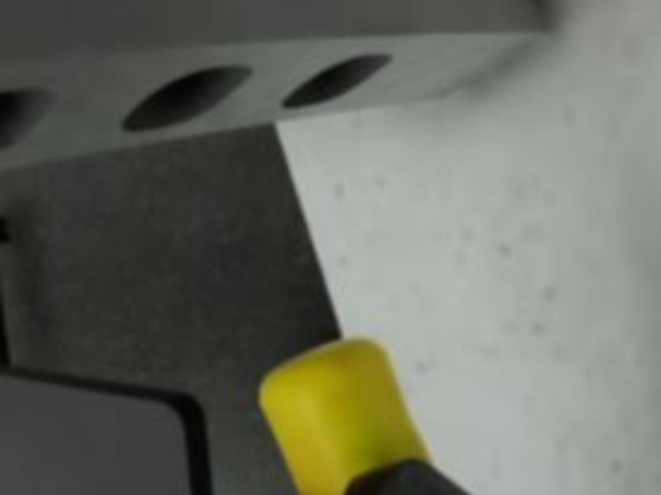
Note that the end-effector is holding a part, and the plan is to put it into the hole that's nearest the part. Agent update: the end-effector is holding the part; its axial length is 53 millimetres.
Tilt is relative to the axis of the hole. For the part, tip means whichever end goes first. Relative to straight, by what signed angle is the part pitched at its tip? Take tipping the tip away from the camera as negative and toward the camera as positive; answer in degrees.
+5°
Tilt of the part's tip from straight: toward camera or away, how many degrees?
Toward, 5°
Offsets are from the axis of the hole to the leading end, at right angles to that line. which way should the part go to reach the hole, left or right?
left
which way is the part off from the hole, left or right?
right
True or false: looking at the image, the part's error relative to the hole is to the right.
True
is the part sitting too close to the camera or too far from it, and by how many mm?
too close to the camera, 3.5 mm
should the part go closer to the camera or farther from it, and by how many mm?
farther from the camera, 3.5 mm
